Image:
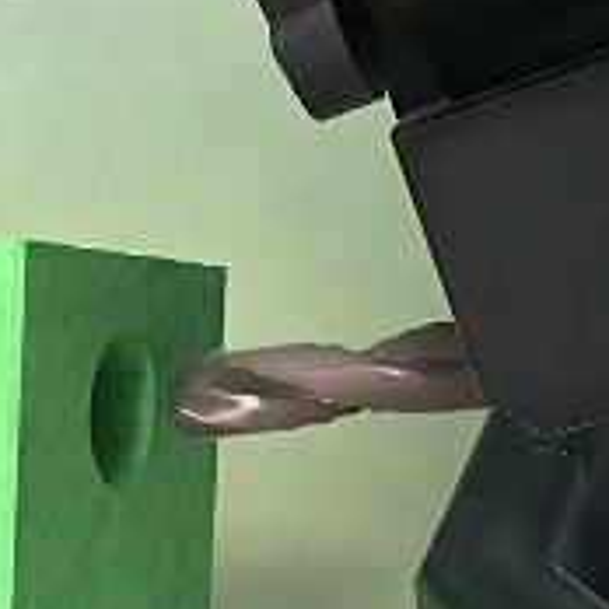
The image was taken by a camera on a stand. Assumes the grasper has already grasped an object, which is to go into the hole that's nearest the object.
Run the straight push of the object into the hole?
No. Tilt the object's tail end 10° toward the bottom of the picture and 3° to the near side, pivoting on its leading end. Then push it straight in.
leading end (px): (163, 403)
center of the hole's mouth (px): (123, 408)
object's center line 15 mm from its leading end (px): (400, 372)
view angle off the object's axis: 71°
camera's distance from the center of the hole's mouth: 11.5 cm
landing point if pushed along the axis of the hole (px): (128, 402)
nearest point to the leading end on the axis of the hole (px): (159, 410)
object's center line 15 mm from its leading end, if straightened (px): (398, 414)
